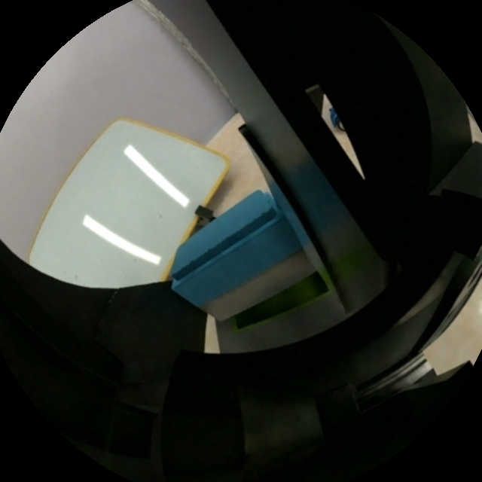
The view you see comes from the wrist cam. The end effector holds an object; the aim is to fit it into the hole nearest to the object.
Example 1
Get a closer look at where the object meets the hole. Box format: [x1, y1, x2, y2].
[160, 190, 340, 370]
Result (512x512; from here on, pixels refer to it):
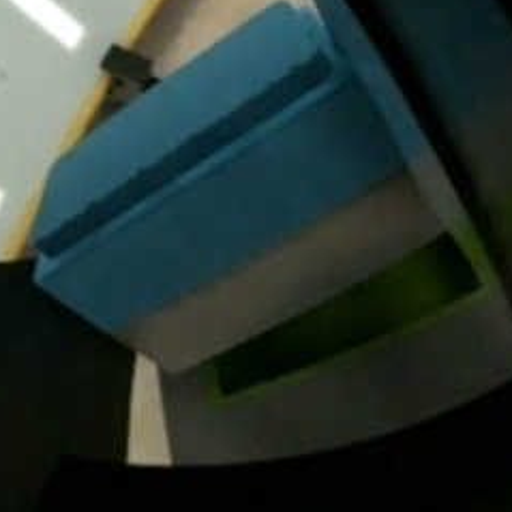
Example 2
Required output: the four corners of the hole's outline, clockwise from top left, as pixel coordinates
(199, 280), (423, 166), (483, 286), (221, 397)
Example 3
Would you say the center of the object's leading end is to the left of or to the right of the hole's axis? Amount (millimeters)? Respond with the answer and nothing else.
3 mm left
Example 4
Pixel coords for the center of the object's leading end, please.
(286, 256)
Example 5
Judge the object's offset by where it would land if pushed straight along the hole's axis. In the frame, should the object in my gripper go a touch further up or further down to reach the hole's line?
down
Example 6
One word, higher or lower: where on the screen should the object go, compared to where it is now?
lower
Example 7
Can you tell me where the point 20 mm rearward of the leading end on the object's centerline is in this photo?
(232, 200)
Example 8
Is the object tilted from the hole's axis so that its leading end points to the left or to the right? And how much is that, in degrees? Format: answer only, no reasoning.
4° right
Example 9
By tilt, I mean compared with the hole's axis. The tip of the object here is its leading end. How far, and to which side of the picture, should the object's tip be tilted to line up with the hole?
4° to the left
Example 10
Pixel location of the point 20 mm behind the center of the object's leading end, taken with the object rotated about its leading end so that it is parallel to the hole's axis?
(237, 220)
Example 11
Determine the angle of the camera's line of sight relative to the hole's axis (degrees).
28
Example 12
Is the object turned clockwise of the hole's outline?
No.
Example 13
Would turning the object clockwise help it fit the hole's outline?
Yes.
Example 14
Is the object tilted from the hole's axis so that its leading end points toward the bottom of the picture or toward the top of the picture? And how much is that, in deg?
15° down
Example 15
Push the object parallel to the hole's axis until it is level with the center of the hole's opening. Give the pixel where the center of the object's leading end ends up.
(311, 274)
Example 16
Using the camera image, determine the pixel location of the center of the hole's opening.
(324, 286)
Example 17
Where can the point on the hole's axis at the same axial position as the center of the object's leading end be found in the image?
(300, 269)
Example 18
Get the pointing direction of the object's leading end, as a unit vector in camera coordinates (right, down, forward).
[0.57, 0.66, 0.49]
